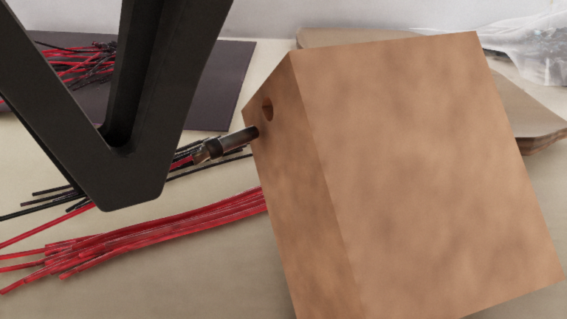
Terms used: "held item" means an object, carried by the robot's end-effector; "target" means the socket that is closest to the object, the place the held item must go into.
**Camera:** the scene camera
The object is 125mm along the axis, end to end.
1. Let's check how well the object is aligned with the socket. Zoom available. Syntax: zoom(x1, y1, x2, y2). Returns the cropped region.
zoom(150, 30, 320, 200)
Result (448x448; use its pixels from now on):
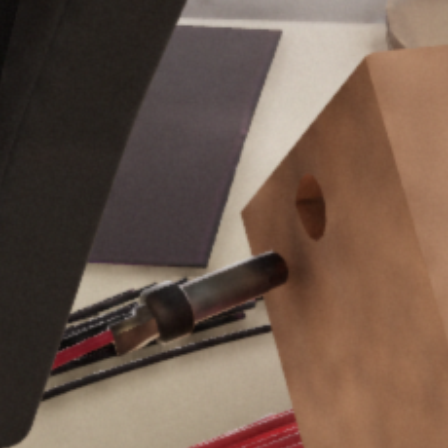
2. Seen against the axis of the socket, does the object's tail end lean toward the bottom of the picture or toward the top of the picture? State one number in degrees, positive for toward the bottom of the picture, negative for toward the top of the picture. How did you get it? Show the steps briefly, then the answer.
Leading end at (282, 265)
20 mm back along its center line: (100, 340)
If it were straight, that would be at (88, 297)
The difference has a component of 43.9 px toward the bottom of the picture
At about 10.54 px/mm, that's 43.9 / 10.54 = 4.2 mm
Its tail end leans asin(4.2 / 20) = 12° that way, so its leading end points toward the top of the picture
Answer: 12
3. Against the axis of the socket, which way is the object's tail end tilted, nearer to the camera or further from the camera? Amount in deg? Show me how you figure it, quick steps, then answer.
If it were straight, the object would be seen about 68° from end-on
It's seen about 69° from end-on
Its tail end leans 69 - 68 = 1° further from the camera, so its leading end points nearer to the camera
Answer: further, 1°
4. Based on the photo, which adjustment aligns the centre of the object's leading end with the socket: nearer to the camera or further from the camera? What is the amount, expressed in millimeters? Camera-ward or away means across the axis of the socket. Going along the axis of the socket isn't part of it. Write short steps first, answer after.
Leading end at (282, 265), socket at (310, 206)
Gap along the axis ≈ 1.5 mm
Pushed straight in, it lands at (296, 263)
Its miss has a component of 22.7 px further from the camera
Scale that way ≈ 3.88 px/mm
Offset = 22.7 / 3.88 = 5.9 mm
Answer: nearer, 5.9 mm
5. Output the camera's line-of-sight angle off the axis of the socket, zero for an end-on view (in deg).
67°
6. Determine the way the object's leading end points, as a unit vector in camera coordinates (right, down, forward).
[0.85, -0.37, 0.37]
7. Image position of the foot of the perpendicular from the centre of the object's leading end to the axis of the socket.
(296, 208)
